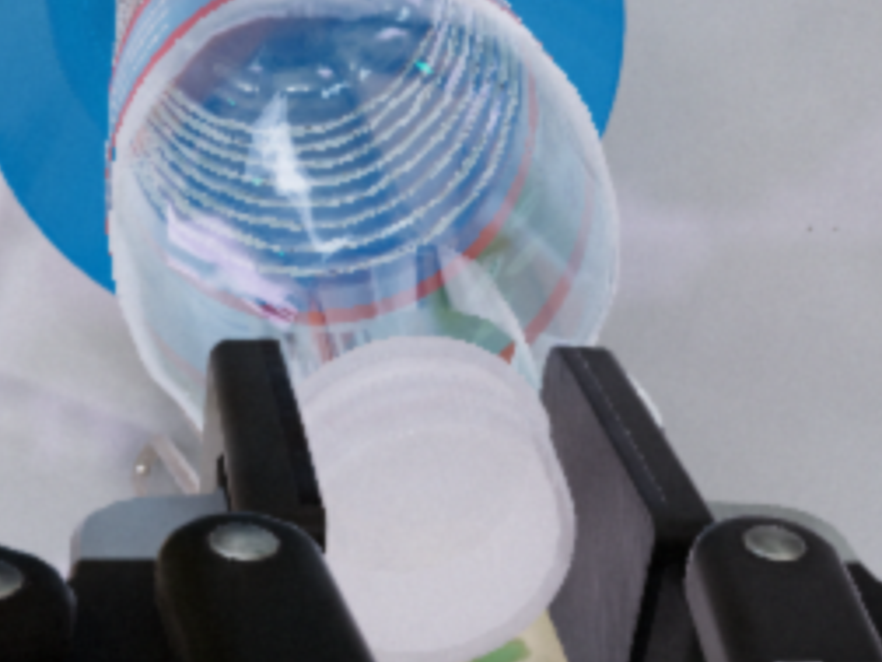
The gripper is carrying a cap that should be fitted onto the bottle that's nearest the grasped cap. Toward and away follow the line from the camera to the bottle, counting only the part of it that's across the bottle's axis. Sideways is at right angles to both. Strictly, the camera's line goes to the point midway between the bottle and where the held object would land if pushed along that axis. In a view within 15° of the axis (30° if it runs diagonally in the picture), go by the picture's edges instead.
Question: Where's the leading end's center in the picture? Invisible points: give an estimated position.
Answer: x=406, y=468
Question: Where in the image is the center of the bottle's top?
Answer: x=426, y=422
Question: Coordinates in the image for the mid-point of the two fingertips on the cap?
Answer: x=403, y=433
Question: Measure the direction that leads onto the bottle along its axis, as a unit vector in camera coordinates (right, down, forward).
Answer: [0.04, -0.36, 0.93]
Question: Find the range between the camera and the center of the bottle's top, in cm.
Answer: 17.8 cm
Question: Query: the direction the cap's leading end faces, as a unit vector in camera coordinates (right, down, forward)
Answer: [0.04, -0.40, 0.92]
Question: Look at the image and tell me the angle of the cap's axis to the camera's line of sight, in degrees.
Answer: 32°
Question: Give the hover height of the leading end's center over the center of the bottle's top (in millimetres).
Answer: 6.9 mm
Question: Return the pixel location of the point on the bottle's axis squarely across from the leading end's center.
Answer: x=437, y=455
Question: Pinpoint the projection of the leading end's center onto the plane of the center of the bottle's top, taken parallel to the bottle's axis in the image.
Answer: x=396, y=434
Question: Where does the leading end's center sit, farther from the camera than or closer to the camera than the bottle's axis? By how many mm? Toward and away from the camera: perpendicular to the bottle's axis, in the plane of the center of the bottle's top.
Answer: Farther, 0.3 mm
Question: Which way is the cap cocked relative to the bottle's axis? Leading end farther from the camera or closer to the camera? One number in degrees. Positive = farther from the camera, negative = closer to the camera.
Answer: -2
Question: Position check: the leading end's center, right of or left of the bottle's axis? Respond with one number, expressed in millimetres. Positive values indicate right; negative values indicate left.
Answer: -3.1
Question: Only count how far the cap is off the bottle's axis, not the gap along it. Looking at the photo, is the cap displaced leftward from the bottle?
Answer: Yes
